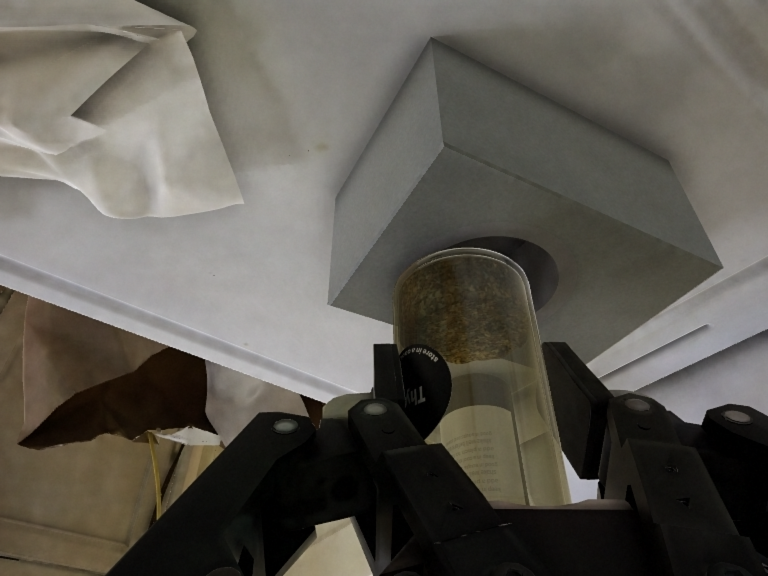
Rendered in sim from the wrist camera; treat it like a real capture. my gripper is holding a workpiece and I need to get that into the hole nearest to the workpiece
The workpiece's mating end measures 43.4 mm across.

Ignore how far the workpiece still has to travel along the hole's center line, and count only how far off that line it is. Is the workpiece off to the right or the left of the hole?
It's off to the left.

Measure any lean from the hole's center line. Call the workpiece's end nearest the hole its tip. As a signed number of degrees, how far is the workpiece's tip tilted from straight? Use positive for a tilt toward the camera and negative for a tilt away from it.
+4°

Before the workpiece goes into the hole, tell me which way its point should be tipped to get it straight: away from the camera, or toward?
Away

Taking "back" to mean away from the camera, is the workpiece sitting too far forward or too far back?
too far forward
